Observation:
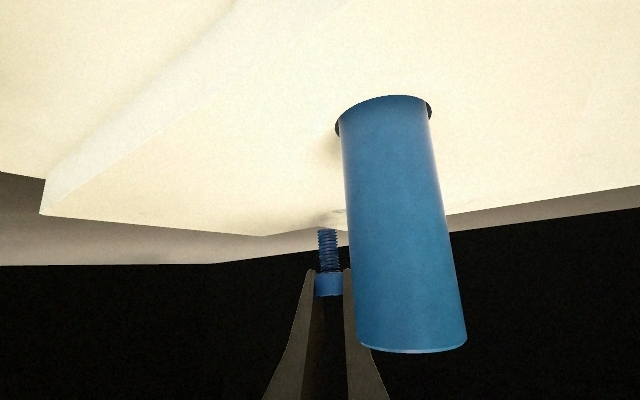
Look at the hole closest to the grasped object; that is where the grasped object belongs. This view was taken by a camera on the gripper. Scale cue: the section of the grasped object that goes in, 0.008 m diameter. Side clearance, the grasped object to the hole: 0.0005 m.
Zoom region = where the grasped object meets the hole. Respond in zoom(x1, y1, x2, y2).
zoom(250, 190, 380, 320)
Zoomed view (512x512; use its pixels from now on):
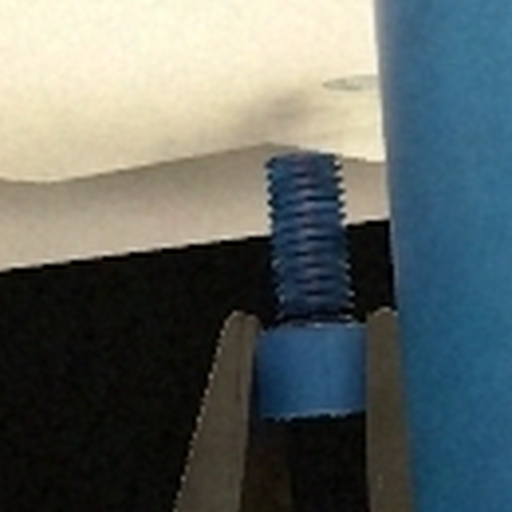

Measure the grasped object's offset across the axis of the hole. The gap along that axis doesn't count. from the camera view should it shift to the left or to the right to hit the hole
to the right

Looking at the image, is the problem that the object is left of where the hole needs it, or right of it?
It's left of it.

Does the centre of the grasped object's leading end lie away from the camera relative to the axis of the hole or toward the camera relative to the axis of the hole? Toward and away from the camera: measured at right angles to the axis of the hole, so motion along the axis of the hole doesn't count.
Toward

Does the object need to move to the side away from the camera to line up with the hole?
Yes

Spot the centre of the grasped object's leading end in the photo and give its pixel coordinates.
(303, 161)

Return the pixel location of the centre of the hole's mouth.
(363, 84)

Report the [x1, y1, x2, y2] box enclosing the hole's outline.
[321, 74, 404, 93]

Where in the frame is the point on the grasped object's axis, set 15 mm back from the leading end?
(314, 308)

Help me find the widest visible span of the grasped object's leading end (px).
77

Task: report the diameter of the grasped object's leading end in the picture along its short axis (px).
17

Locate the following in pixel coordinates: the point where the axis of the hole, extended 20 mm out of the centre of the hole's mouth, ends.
(378, 268)

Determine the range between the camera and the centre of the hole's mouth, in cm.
12.3 cm

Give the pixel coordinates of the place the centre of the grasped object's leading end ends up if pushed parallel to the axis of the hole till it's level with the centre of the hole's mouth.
(298, 79)

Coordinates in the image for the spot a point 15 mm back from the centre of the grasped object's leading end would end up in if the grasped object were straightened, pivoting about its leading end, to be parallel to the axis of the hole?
(312, 308)

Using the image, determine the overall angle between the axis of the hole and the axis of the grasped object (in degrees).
4
